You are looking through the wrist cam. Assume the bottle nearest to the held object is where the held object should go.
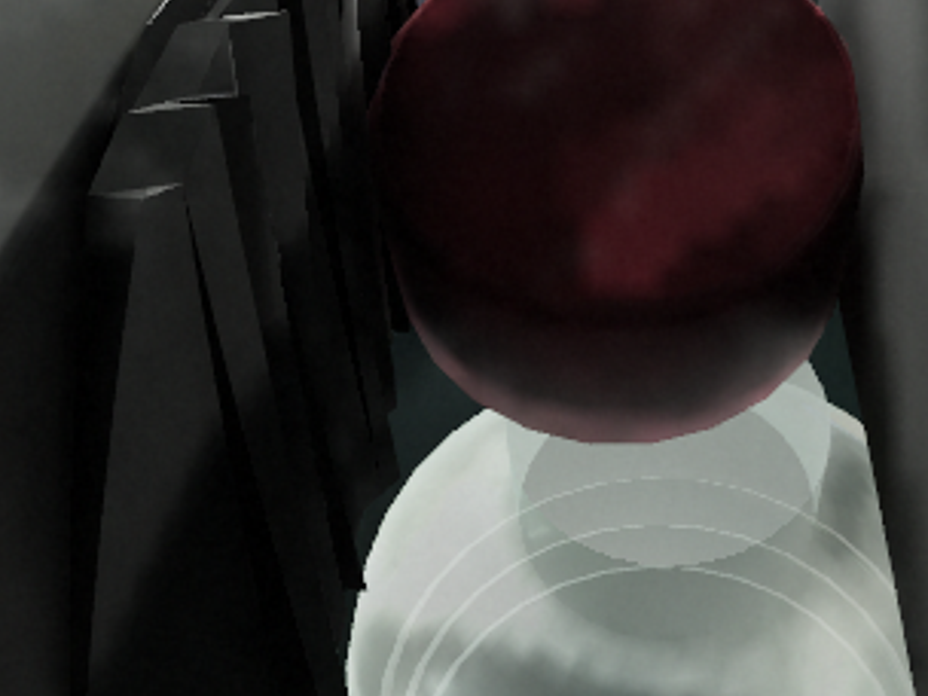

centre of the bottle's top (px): (668, 420)
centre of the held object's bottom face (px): (620, 249)
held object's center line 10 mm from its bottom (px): (617, 145)
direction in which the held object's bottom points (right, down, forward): [0.00, 0.54, 0.84]
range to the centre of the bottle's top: 9.6 cm
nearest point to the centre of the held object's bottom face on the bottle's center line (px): (670, 242)
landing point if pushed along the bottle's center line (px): (626, 427)
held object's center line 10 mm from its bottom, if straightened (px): (616, 124)

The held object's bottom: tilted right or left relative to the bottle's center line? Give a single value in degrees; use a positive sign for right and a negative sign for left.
0

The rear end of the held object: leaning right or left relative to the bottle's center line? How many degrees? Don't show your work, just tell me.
0 degrees

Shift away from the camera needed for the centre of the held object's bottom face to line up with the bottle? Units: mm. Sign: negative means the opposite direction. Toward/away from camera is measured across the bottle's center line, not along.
0.5

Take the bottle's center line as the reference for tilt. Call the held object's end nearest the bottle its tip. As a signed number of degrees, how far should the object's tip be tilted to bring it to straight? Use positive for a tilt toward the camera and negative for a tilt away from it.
+8°
